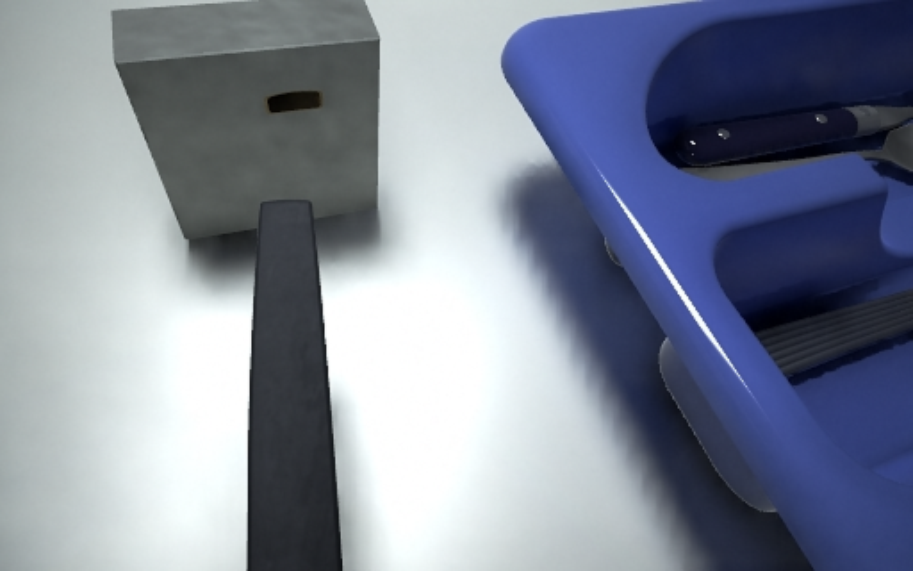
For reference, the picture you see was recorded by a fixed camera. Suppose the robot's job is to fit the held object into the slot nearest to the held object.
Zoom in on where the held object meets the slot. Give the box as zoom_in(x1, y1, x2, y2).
zoom_in(0, 0, 380, 380)
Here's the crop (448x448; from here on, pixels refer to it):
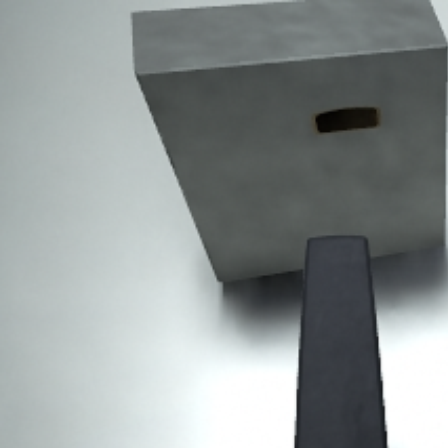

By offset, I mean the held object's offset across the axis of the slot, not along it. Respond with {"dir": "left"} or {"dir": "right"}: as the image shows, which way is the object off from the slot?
{"dir": "left"}

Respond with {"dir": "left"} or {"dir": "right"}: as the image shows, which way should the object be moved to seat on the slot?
{"dir": "right"}

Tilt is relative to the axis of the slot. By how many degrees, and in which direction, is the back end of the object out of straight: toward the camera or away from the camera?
3°, away from the camera

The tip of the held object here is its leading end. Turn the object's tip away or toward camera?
away

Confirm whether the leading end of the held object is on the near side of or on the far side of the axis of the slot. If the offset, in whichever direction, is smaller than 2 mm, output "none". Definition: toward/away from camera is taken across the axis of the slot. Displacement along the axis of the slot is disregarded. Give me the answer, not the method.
Near side

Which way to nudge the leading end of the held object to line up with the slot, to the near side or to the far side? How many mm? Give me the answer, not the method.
Far side, 4.1 mm

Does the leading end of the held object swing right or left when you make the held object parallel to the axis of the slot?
Left

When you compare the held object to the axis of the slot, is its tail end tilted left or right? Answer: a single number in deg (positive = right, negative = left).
-9
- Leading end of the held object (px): [337, 237]
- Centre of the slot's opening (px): [347, 119]
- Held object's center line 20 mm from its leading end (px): [339, 343]
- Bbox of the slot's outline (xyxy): [315, 107, 377, 133]
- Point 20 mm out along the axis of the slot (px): [367, 192]
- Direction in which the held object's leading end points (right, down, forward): [-0.15, -0.85, 0.50]
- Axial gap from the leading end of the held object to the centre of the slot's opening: 32.8 mm
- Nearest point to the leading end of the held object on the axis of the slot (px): [382, 245]
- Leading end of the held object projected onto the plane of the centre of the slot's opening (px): [307, 108]
